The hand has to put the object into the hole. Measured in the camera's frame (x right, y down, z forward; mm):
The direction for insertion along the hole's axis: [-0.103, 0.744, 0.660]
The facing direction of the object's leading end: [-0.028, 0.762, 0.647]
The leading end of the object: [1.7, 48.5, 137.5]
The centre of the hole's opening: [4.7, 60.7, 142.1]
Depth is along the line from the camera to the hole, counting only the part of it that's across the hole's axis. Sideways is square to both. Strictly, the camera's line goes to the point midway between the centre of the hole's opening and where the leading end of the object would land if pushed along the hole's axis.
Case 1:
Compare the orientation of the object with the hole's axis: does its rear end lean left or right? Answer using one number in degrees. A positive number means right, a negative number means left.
-4.5

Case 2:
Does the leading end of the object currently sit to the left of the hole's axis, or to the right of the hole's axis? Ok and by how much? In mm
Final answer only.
left, 5 mm

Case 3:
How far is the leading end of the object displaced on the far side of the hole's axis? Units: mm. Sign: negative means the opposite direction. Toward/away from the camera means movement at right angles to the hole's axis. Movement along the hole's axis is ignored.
4
